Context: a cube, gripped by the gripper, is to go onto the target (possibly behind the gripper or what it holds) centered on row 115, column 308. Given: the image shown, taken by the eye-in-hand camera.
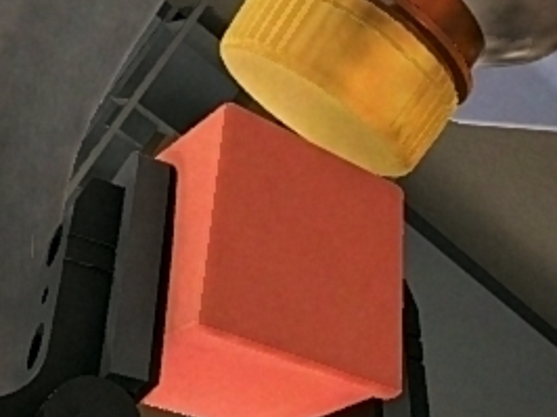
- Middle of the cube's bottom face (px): [254, 187]
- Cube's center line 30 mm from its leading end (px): [237, 359]
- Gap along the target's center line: 15.1 mm
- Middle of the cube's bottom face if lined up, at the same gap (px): [257, 189]
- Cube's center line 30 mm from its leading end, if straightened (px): [150, 337]
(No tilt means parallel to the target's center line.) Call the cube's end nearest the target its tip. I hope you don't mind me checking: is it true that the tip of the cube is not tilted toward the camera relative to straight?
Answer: Yes
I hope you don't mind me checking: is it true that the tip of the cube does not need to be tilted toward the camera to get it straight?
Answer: No
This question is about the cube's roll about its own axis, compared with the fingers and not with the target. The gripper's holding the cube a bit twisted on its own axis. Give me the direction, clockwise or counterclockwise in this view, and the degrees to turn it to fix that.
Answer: Counterclockwise, 7.8°
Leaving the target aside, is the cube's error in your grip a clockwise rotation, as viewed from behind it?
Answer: Yes
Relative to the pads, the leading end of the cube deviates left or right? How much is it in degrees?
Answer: Right, 0.1 degrees
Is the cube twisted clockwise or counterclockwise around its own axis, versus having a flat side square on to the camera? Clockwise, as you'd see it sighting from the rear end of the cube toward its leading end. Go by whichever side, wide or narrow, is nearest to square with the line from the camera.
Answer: Clockwise
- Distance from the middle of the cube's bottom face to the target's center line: 0.7 mm
